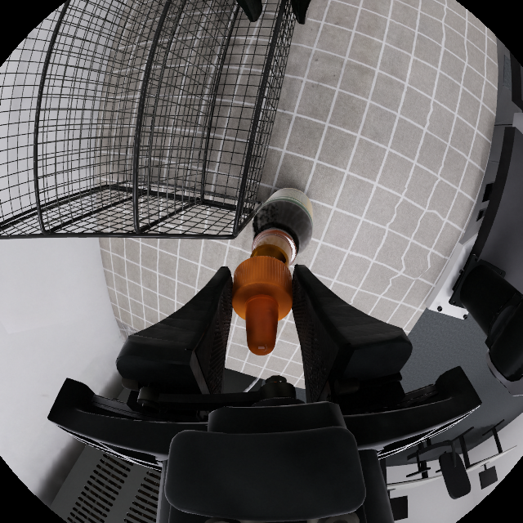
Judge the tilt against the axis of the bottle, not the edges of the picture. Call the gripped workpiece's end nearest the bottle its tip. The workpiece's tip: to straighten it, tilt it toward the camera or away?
Away, by 5°.
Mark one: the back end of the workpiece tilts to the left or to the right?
right
